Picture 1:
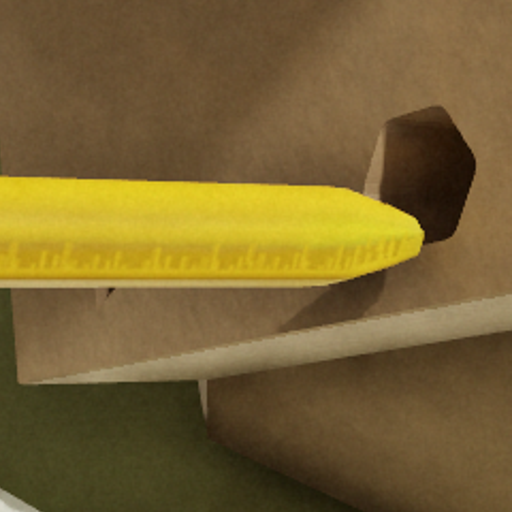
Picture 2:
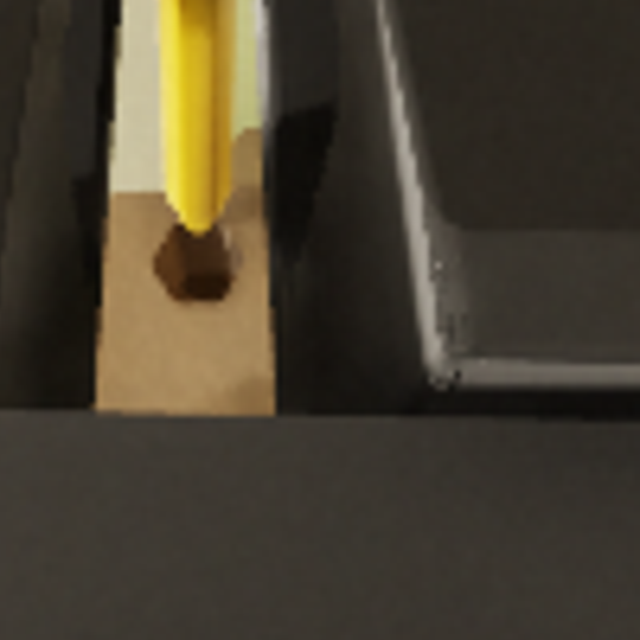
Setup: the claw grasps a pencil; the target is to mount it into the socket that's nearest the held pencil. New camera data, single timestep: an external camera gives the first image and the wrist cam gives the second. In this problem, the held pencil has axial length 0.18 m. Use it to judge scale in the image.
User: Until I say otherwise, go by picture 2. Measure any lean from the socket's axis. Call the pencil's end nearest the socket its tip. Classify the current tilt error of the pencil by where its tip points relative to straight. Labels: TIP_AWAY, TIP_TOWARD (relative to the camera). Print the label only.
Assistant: TIP_AWAY
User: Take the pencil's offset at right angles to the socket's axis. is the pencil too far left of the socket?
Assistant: no
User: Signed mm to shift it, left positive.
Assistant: 1.2 mm
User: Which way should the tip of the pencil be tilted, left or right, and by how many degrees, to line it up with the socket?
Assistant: Right, 6 degrees
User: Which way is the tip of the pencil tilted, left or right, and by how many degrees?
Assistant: Left, 6 degrees
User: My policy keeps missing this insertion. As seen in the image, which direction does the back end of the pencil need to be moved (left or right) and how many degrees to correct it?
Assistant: Left, 6 degrees
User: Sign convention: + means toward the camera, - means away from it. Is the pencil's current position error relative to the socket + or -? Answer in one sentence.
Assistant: The error is -.
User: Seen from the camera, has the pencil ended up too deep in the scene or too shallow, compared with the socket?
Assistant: Too deep
